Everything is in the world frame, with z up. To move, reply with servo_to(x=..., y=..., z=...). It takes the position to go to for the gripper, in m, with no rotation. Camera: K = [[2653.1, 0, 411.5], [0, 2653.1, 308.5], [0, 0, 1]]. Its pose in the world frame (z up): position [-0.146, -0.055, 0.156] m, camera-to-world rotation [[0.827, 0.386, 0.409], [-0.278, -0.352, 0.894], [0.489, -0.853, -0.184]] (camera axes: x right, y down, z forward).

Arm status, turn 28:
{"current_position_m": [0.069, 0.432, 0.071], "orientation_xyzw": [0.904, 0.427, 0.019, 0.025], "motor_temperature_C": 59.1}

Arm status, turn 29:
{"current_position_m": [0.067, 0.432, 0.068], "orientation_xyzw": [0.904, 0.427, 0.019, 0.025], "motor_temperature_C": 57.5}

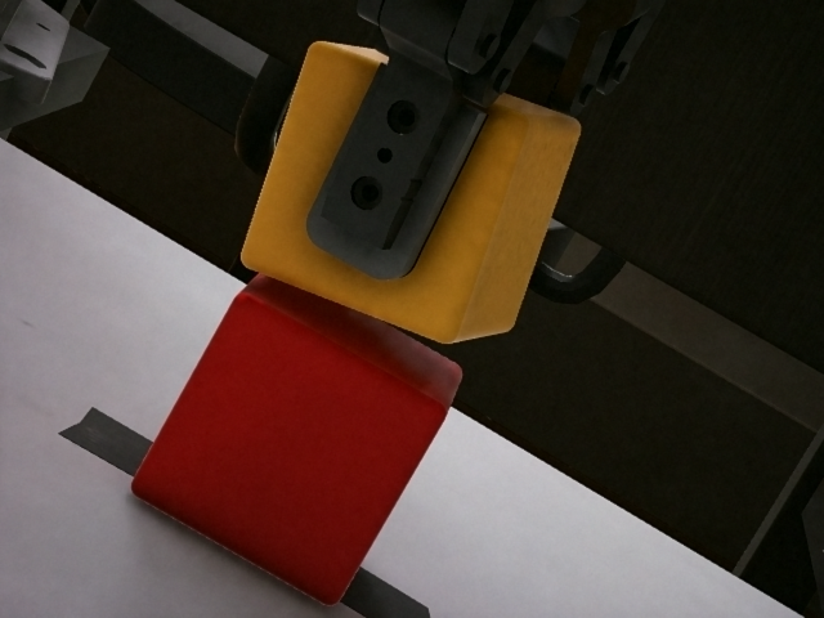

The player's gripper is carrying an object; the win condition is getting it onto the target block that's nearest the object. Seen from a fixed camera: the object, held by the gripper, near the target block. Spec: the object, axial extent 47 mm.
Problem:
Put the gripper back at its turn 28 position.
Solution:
servo_to(x=0.069, y=0.432, z=0.071)
